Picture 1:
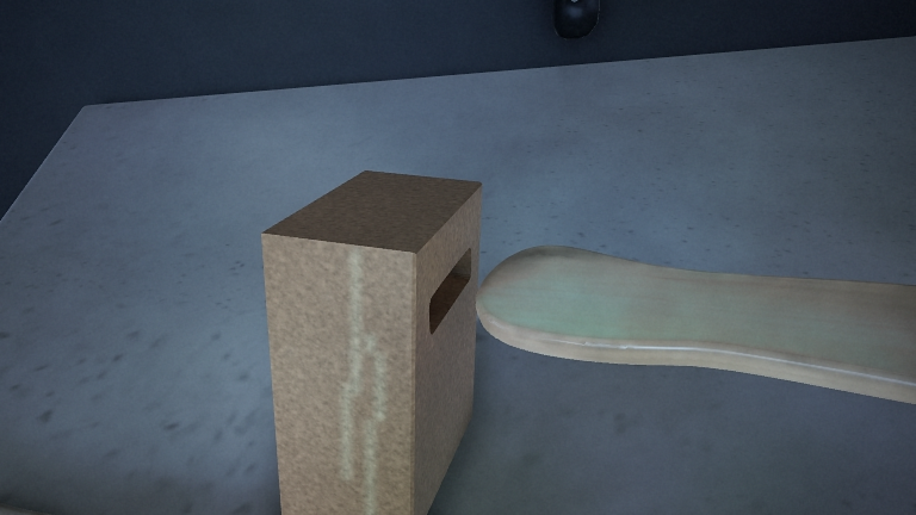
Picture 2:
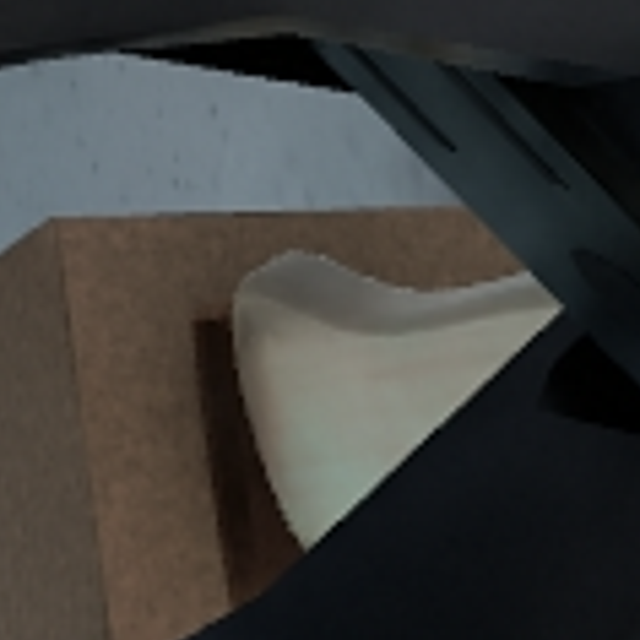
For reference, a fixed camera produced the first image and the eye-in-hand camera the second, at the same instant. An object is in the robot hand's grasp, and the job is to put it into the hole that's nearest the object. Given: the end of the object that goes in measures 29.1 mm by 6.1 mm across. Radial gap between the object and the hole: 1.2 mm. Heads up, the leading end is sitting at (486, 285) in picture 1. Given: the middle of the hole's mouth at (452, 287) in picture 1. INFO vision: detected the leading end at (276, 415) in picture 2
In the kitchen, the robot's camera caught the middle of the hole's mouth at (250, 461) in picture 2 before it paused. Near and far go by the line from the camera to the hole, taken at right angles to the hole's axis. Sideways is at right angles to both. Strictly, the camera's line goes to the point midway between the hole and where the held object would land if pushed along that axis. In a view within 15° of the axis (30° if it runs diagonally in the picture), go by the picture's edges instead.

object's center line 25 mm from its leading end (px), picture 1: (605, 297)
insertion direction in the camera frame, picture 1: [-0.96, -0.12, 0.24]
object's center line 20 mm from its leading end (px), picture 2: (352, 422)
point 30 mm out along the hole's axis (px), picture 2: (401, 388)
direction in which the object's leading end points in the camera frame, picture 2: [-0.42, 0.02, 0.91]
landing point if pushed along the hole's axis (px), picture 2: (245, 430)
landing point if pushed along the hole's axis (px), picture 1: (456, 281)
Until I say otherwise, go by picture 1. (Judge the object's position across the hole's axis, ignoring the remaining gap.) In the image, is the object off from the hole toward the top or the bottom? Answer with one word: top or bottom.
top
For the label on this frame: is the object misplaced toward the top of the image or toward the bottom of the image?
Top
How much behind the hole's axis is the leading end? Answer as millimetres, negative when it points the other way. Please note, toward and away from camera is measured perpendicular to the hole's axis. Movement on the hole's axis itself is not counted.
2.6
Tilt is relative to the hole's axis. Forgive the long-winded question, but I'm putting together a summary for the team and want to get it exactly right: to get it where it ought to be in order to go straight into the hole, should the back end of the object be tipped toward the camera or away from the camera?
Away
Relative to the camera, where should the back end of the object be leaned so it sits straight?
Away from the camera
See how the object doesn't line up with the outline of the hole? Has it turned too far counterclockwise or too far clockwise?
counterclockwise
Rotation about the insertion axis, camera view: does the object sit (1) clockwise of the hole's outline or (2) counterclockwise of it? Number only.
2
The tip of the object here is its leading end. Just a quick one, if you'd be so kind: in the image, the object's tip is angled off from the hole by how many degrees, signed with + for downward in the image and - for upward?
+2°
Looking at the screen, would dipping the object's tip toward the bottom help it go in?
No
